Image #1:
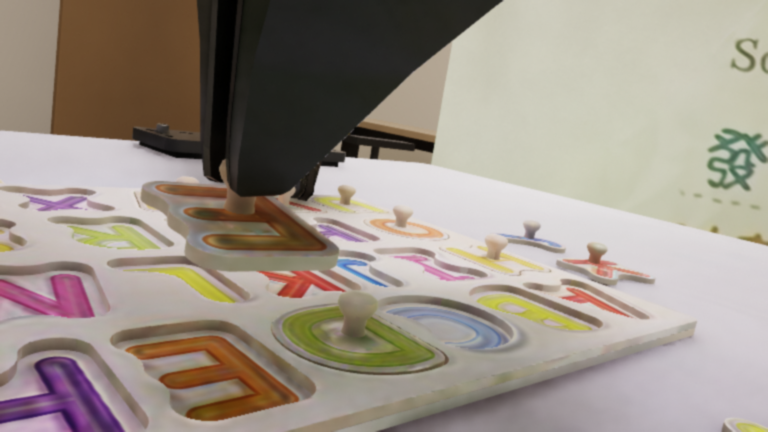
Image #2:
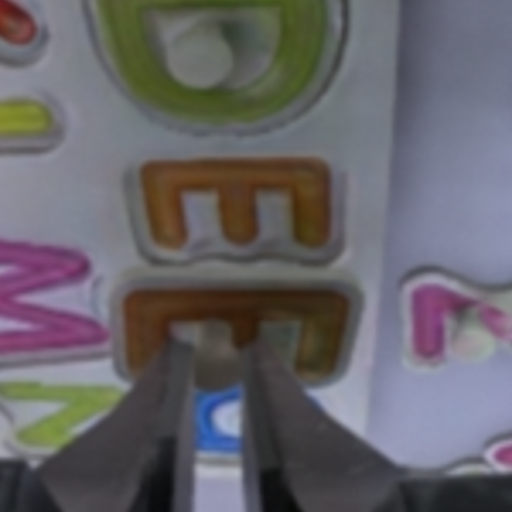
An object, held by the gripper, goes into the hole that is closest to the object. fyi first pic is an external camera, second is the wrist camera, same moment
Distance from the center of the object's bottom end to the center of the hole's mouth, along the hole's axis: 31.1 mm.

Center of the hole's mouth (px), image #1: x=211, y=361
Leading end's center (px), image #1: x=234, y=228
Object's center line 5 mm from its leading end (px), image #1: x=238, y=206
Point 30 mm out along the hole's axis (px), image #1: x=228, y=231
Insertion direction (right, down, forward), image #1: [-0.17, 0.97, 0.17]
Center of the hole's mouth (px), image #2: x=235, y=214
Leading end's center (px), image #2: x=234, y=325
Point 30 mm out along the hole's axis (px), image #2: x=224, y=322
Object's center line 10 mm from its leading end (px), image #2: x=235, y=368
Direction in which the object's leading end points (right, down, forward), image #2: [0.01, -0.73, 0.69]
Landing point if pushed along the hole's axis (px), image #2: x=245, y=213
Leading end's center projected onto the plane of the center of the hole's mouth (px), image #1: x=217, y=364
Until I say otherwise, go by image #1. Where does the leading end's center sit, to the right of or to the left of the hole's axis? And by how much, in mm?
Right, 1.3 mm
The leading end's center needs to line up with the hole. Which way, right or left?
Left
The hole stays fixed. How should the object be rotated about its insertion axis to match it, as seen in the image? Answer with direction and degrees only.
counterclockwise 8.1 degrees
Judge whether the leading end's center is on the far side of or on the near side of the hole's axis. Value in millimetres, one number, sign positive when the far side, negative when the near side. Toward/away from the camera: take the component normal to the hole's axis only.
-1.5
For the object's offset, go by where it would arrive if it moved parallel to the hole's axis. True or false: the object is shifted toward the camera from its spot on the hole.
True
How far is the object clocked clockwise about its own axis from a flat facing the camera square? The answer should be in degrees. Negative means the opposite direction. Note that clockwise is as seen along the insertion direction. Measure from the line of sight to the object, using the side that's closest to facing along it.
-23.9
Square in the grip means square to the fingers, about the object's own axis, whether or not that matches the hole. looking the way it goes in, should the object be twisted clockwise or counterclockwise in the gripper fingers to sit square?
counterclockwise
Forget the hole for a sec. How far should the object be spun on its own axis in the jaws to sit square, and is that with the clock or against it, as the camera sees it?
1.8 degrees against the clock
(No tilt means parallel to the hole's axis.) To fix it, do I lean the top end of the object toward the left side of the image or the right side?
Left side
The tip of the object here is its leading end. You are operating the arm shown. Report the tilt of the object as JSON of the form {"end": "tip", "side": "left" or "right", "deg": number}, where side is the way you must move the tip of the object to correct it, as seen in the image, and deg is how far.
{"end": "tip", "side": "right", "deg": 2.6}
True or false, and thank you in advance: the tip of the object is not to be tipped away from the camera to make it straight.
True
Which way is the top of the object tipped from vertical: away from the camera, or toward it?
toward
